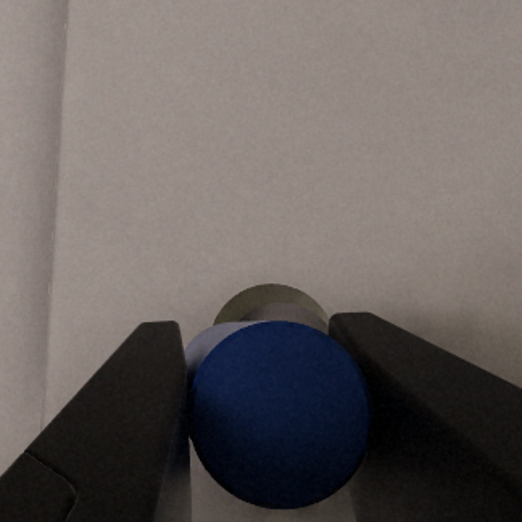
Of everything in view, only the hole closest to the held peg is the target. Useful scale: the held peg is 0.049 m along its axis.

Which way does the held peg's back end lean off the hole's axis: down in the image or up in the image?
down
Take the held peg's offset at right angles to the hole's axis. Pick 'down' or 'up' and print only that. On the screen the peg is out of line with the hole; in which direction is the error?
down
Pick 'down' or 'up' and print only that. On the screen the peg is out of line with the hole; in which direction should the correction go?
up
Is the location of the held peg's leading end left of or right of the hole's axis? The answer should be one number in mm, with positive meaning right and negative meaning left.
-4.7
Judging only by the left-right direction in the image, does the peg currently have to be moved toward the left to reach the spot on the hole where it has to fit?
No
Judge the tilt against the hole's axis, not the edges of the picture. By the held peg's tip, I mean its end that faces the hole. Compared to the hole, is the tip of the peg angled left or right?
Left.
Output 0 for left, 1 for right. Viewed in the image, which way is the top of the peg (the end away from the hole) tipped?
1
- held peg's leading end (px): [235, 382]
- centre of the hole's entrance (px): [271, 345]
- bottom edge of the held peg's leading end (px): [236, 445]
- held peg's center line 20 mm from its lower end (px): [249, 392]
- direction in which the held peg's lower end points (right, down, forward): [0.03, 0.14, 0.99]
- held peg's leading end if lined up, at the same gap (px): [269, 343]
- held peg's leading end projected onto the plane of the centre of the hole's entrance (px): [237, 384]
